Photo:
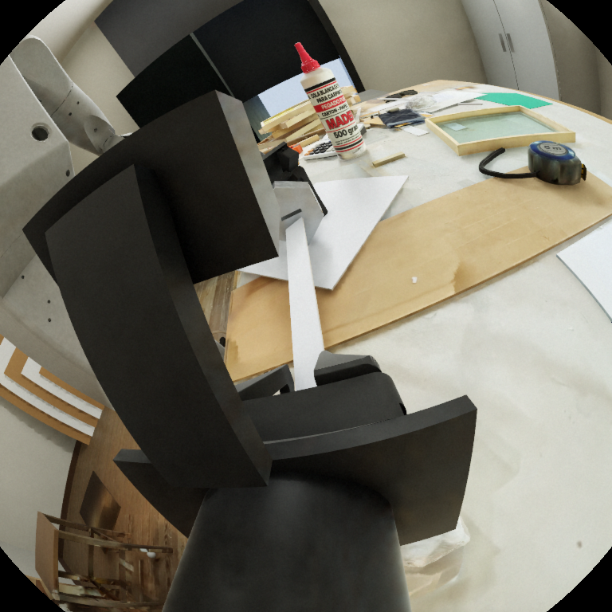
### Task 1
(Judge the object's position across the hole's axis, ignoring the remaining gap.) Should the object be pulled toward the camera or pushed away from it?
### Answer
pulled
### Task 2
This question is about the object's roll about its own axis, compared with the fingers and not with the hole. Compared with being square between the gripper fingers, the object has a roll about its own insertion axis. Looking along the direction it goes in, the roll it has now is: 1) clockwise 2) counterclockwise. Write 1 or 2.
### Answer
2
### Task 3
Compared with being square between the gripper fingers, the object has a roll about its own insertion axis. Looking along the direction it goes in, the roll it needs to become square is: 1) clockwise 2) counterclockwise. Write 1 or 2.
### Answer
1
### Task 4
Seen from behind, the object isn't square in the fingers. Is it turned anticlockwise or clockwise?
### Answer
anticlockwise
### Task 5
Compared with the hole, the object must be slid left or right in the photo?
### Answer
Left
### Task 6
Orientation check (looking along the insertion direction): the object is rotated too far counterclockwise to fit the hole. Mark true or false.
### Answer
True
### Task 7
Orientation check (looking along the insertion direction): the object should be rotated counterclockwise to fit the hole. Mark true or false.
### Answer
False
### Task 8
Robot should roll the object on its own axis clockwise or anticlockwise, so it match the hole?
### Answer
clockwise
